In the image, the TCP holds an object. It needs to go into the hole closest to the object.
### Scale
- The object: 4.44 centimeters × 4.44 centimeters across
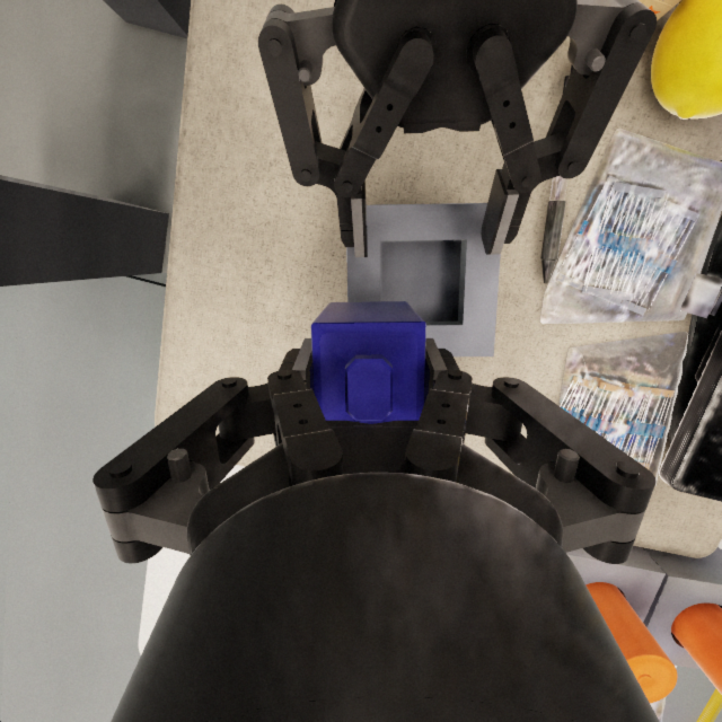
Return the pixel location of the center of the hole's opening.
[422, 283]
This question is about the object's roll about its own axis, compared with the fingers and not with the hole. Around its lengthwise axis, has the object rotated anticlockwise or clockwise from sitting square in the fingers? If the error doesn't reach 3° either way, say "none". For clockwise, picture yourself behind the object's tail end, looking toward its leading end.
none
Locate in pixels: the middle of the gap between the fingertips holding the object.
[368, 361]
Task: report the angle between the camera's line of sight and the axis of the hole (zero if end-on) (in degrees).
8°
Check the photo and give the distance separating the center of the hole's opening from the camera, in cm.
25.1 cm
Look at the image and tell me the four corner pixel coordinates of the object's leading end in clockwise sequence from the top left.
[328, 302], [407, 301], [406, 377], [330, 377]
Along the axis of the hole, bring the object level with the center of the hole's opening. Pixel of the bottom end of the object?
[368, 336]
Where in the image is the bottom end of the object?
[368, 340]
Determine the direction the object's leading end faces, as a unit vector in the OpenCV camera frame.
[0.01, -0.24, 0.97]
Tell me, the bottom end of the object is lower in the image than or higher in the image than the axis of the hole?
Lower
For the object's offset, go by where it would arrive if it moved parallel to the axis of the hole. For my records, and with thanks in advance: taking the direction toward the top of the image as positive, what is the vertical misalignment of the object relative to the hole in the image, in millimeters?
-31.2 mm
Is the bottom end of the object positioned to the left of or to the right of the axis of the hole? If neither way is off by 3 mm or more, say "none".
Left
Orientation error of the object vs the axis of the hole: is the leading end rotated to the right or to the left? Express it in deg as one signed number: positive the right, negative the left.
-1
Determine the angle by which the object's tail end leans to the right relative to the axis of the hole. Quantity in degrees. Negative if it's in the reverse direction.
1
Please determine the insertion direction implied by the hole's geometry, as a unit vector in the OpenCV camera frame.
[0.03, -0.25, 0.97]
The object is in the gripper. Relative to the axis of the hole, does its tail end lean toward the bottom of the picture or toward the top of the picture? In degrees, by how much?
0°
